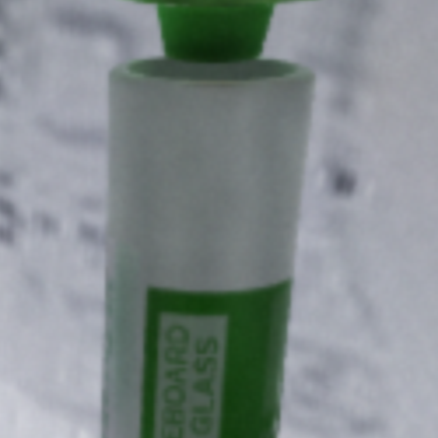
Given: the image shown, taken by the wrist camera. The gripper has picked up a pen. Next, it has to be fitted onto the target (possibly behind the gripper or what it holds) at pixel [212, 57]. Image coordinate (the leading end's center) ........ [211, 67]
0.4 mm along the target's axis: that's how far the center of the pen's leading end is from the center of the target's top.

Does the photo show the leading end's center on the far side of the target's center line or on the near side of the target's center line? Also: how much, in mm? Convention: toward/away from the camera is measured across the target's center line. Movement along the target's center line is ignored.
Hard to tell from this view: somewhere between 9 mm to the near side and 1 mm to the far side. A closer look or another angle would help.
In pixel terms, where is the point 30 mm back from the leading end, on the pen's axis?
[191, 384]
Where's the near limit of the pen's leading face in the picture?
[210, 83]
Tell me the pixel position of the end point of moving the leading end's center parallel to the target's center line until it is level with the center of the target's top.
[211, 62]
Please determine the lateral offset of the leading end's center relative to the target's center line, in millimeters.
3 mm
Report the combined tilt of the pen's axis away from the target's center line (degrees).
0 degrees
